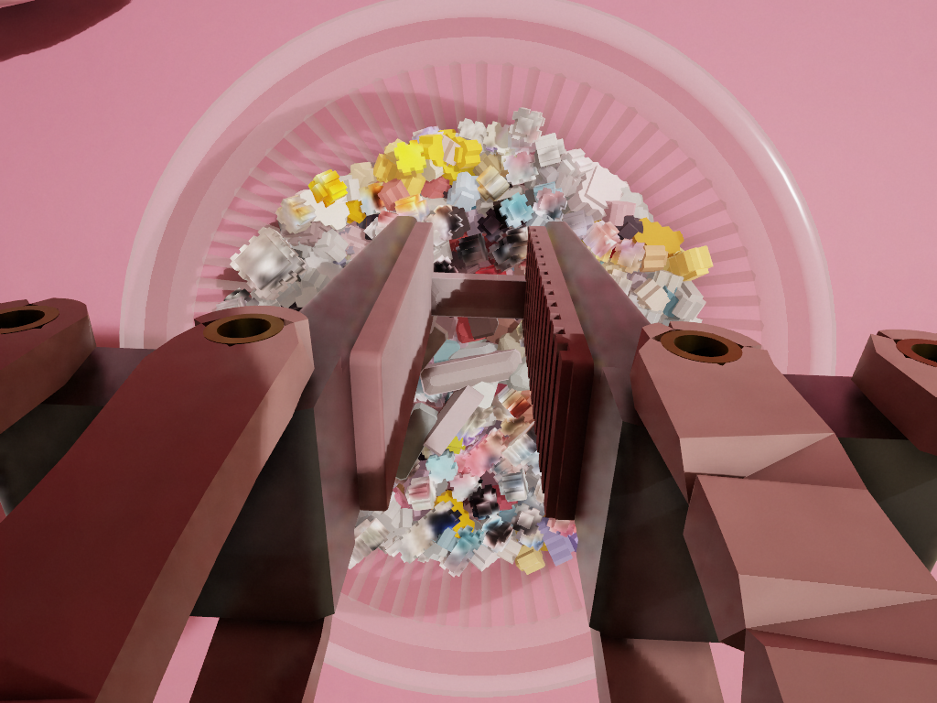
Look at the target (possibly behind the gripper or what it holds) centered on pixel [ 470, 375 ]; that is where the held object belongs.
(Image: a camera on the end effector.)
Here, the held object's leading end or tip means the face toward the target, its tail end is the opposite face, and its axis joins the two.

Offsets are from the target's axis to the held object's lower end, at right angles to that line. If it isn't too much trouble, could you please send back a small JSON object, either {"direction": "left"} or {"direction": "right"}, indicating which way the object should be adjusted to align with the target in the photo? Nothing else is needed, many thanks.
{"direction": "left"}

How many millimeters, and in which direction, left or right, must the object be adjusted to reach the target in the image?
1.9 mm, left

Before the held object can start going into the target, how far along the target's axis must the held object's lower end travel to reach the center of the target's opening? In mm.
Can't tell exactly when looking along the axis: roughly 1 to 15 mm. A look from the side would help.
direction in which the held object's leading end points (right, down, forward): [0.03, -0.31, 0.95]
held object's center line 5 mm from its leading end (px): [477, 298]
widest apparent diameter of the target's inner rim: 679 px
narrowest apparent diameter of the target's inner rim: 664 px
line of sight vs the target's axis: 11 degrees

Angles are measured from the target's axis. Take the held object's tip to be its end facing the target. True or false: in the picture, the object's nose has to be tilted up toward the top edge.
False

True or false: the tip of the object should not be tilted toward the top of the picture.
True
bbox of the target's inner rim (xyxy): [138, 11, 814, 680]
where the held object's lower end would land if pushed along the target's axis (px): [479, 289]
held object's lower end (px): [478, 292]

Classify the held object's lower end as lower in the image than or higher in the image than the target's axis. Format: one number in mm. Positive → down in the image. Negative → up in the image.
-18.9

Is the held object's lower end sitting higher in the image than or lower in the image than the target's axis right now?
higher
